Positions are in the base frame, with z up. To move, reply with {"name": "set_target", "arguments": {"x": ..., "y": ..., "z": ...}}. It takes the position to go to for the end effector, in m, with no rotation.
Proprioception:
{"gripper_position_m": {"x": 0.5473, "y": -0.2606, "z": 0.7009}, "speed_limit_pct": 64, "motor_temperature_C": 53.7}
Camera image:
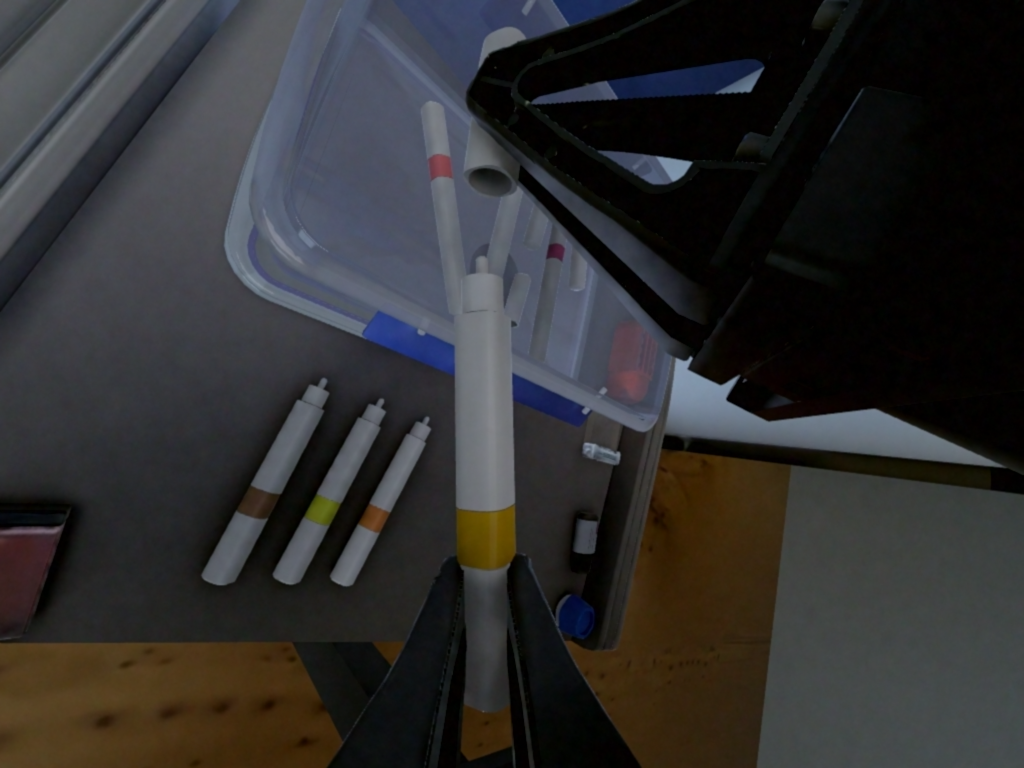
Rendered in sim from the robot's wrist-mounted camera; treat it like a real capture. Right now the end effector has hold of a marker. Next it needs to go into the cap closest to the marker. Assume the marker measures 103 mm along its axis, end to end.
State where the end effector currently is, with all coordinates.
{"x": 0.5473, "y": -0.2606, "z": 0.7009}
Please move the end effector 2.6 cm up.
{"name": "set_target", "arguments": {"x": 0.5473, "y": -0.2606, "z": 0.7269}}
